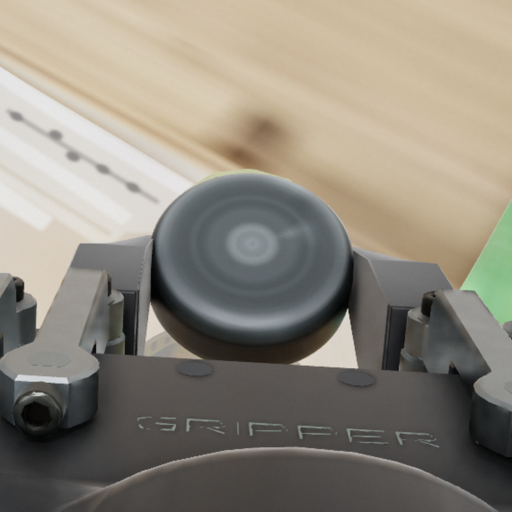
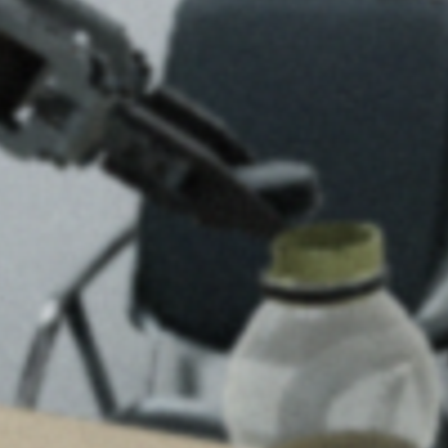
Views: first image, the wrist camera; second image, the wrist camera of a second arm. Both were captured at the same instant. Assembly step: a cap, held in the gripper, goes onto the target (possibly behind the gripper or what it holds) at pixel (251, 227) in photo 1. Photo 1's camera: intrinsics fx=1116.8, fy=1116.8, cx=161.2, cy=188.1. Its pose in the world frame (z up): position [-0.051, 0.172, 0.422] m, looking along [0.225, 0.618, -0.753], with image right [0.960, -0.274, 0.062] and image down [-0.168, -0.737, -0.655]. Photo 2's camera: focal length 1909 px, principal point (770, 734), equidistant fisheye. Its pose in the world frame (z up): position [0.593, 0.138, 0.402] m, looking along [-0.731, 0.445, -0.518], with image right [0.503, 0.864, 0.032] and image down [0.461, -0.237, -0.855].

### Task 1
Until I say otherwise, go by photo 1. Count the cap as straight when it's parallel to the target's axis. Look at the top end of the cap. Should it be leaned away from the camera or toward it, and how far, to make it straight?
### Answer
Away from the camera, 3 degrees

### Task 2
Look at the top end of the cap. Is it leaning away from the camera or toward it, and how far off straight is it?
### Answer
Toward the camera, 3 degrees

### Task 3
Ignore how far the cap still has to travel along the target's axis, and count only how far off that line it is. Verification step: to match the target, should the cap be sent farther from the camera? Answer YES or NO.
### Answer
YES

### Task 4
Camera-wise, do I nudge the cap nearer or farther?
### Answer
farther

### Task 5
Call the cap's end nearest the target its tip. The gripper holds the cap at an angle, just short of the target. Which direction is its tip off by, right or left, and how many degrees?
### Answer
Right, 3 degrees

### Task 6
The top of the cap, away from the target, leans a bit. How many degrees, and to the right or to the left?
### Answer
3° to the left
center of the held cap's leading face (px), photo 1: (248, 282)
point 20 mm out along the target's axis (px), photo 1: (262, 167)
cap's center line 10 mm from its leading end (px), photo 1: (251, 254)
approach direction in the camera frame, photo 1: [-0.06, 0.65, 0.75]
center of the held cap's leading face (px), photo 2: (257, 214)
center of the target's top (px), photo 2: (326, 237)
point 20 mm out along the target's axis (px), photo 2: (323, 177)
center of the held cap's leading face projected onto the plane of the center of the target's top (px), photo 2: (259, 240)
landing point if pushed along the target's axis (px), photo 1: (243, 308)

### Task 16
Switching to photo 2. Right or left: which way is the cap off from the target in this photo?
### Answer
It's off to the left.

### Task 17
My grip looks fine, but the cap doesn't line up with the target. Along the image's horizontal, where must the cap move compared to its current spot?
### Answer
To the right of it.
